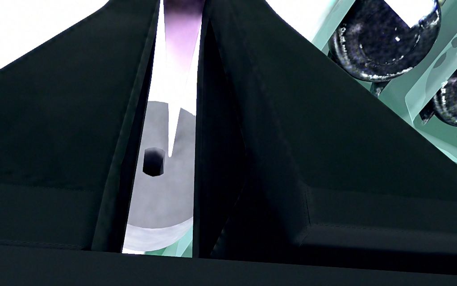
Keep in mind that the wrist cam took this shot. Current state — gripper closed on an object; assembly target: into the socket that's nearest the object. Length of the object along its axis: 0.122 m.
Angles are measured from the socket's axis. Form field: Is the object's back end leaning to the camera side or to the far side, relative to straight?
The back end leans 12° to the far side.
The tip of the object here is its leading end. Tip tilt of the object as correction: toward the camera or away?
As correction, the tip should be tilted 12° away from the camera.
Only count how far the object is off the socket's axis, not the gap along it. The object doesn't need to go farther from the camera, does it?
No, it doesn't.
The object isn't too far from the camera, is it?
Yes, it is.
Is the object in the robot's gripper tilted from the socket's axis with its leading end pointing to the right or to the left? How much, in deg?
Right, 7 degrees
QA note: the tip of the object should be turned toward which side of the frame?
Left
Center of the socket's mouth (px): (154, 161)
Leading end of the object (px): (170, 149)
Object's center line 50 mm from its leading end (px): (181, 35)
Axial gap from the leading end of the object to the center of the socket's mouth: 0.9 mm
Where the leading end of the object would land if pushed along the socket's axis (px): (170, 150)
